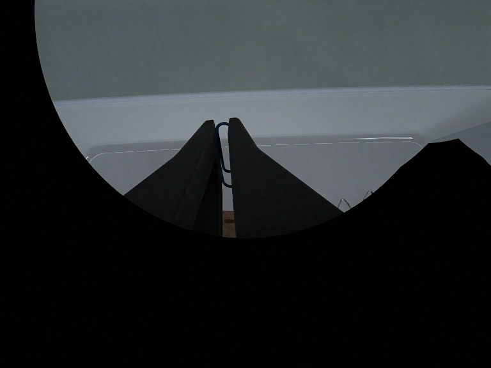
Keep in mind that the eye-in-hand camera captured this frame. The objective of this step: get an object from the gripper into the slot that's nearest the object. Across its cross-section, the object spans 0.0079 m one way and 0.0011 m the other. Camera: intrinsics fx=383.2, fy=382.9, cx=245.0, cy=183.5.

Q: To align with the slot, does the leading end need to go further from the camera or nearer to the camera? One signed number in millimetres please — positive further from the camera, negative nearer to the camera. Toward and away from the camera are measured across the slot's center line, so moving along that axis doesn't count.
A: 0
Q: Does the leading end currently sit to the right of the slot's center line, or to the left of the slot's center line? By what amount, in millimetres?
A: 0 mm
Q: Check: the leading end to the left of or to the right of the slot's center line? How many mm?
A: 0 mm
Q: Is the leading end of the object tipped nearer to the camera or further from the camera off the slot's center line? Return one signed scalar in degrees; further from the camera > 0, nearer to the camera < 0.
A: 1
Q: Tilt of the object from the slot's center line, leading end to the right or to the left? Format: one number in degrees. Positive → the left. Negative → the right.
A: -5
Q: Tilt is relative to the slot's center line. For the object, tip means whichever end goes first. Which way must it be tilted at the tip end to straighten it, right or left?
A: left
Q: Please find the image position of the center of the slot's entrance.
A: (235, 221)
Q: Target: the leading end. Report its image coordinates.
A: (232, 187)
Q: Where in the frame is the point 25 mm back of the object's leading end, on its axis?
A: (223, 129)
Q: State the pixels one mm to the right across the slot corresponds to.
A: 2.4
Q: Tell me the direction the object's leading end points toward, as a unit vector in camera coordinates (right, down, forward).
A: [0.11, 0.81, 0.58]
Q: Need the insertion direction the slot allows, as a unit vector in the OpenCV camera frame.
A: [0.02, 0.82, 0.57]
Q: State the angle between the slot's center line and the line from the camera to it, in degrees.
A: 50°
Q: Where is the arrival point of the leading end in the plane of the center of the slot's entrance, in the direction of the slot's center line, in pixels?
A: (234, 220)
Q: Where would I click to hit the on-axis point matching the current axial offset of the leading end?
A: (233, 188)
